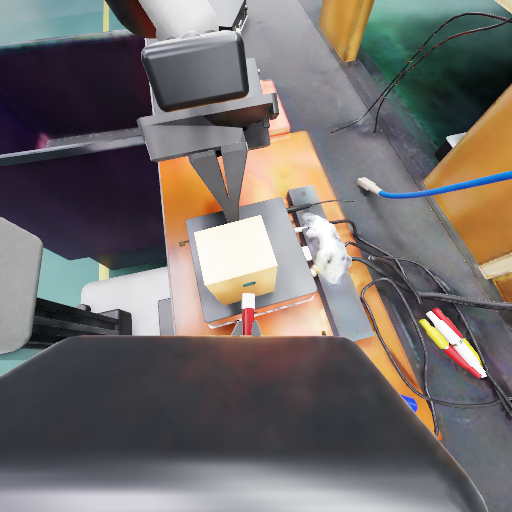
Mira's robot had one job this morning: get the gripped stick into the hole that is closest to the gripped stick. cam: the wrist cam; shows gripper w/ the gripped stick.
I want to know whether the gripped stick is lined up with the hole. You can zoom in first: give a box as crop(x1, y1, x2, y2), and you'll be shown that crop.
crop(190, 260, 290, 360)
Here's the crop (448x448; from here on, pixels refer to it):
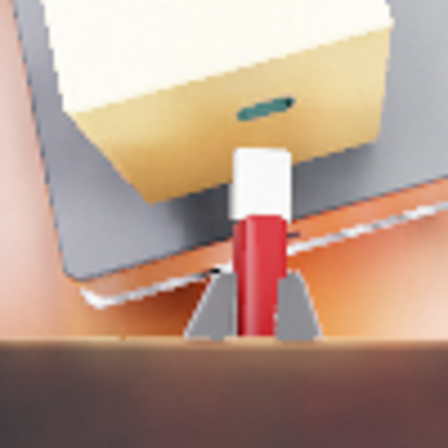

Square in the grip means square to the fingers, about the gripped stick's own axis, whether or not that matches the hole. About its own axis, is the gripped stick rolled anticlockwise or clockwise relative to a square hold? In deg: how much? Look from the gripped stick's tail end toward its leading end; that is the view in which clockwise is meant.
Unclear from this view: somewhere between 37.0 degrees clockwise and 3.0 degrees anticlockwise. I'd look again from closer, or from another side.

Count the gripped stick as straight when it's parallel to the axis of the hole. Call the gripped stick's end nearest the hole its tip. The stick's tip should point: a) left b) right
a

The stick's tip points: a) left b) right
b

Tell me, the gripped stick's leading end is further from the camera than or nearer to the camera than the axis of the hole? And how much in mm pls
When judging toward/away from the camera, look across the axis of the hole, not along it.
Unclear from this view: somewhere between 15 mm nearer and 4 mm nearer. A closer look or another angle would help.

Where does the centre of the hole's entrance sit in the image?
(266, 108)

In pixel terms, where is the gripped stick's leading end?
(261, 152)

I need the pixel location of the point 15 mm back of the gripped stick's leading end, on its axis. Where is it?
(259, 253)

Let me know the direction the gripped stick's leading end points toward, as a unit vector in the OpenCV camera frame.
[0.00, -0.92, 0.39]

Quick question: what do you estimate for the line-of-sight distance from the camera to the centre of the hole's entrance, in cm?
17.1 cm

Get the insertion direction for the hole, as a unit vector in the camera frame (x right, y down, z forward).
[-0.27, -0.89, 0.38]

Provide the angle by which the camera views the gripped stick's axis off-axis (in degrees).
75.8

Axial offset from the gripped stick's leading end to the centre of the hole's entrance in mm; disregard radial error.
8 mm

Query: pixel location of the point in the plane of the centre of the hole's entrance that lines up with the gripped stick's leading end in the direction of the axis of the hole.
(248, 102)
